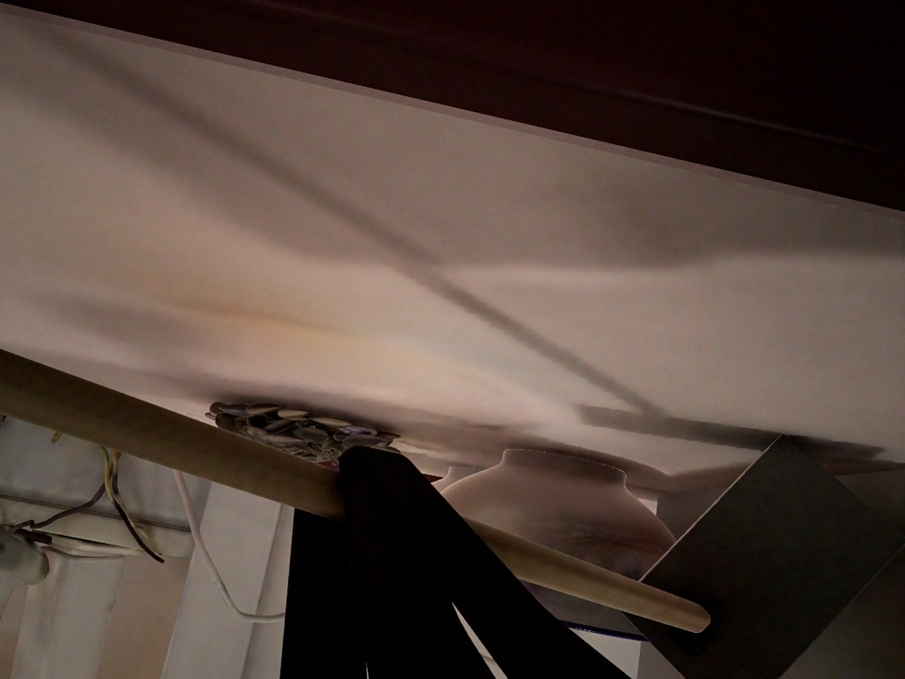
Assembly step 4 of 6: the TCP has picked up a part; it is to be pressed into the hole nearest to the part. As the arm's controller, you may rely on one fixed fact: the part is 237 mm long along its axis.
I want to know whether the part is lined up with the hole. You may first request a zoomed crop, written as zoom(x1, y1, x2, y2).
zoom(620, 549, 750, 679)
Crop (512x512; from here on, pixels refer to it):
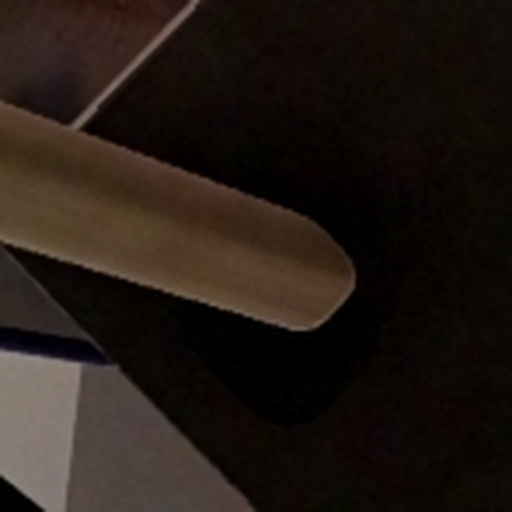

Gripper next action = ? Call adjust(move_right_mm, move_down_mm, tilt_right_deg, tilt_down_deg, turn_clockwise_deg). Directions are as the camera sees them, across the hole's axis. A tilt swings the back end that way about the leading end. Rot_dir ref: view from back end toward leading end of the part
adjust(-2.0, 3.3, 25, 9, 0)
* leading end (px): [309, 275]
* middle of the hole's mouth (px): [281, 322]
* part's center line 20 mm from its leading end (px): [194, 236]
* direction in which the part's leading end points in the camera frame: [0.60, 0.38, 0.70]

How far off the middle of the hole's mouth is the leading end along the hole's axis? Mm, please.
Unclear from nearly end-on: probably 0 to 19 mm. A look from the side would help.
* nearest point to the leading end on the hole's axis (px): [283, 324]
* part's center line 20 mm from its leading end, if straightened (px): [336, 291]
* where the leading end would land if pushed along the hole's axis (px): [306, 274]
